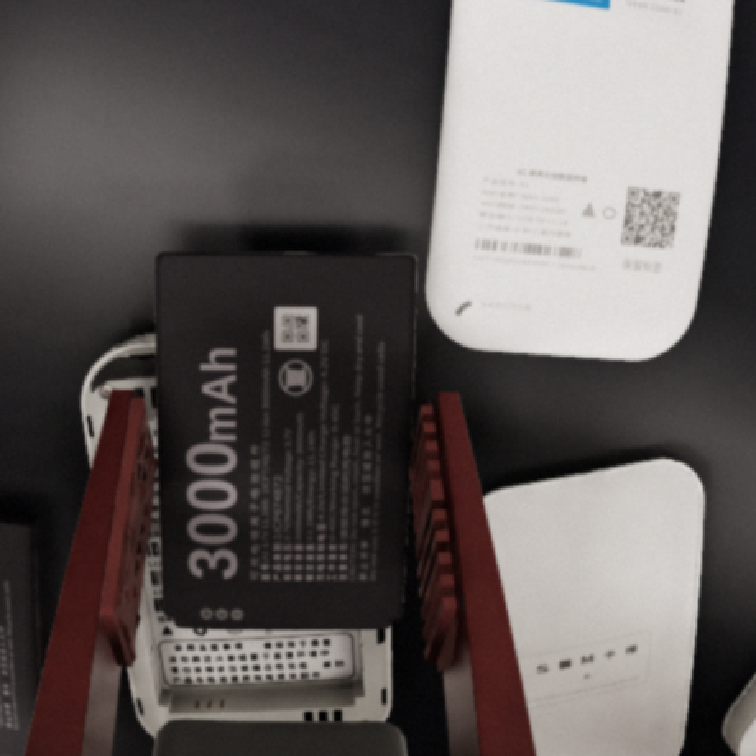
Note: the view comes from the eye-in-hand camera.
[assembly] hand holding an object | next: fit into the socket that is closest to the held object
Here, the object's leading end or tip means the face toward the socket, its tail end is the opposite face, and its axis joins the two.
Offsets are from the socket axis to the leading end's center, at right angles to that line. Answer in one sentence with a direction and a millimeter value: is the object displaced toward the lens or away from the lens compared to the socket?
It is displaced 33.9 mm toward the lens.

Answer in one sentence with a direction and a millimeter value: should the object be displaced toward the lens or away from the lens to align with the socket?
It should be displaced 33.9 mm away from the lens.
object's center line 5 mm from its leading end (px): (284, 452)
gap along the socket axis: 5.5 mm

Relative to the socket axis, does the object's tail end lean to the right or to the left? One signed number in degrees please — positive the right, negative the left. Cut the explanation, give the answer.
0
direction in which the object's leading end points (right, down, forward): [0.00, -0.12, 0.99]

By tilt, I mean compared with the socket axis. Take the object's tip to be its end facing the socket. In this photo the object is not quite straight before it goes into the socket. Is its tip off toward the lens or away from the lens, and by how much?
Away from the lens, 7°

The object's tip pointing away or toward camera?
away
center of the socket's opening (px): (246, 576)

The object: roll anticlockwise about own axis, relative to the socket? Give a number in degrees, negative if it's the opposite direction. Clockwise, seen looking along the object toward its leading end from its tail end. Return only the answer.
-5

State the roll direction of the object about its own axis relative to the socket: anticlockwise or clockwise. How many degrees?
5° clockwise

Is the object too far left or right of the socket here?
right

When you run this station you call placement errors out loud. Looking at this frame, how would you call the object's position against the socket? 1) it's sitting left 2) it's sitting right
2
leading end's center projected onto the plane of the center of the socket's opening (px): (284, 434)
